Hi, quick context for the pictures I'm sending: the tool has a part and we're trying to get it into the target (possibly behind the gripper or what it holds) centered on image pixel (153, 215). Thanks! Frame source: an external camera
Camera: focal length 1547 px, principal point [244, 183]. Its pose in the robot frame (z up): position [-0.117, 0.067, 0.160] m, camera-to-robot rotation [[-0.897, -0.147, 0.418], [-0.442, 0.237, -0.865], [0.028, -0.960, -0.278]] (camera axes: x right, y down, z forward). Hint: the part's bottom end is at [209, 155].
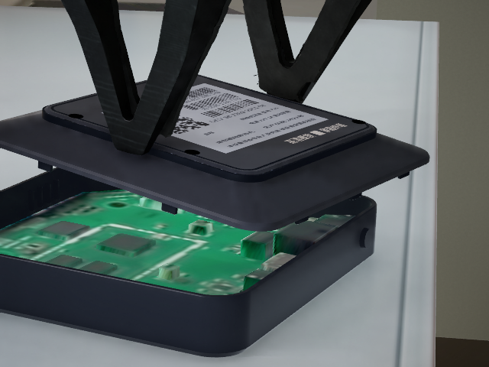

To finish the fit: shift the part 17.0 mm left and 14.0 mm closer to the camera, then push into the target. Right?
No. Tilt the part's back end 5° left and 3° farther from the camera, pivoting on its bottom. Roll it 7° counterclockwise, as seen from its back end. Then make that move, and slide it straight in.
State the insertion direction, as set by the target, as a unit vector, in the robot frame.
[0.00, 0.00, -1.00]
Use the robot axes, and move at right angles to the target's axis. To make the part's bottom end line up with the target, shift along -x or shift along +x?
+x
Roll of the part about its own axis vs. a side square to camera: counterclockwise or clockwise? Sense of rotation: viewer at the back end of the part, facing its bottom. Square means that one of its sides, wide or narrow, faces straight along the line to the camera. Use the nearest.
clockwise
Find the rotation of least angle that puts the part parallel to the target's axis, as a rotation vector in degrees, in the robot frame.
[0, 6, 0]
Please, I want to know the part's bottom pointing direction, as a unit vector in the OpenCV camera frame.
[-0.12, 0.94, 0.32]
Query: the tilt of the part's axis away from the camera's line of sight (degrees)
72°
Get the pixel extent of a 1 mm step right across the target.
3.3
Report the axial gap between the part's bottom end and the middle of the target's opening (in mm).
15.7 mm
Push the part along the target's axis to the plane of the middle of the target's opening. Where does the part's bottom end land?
[208, 203]
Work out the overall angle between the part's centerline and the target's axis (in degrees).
6°
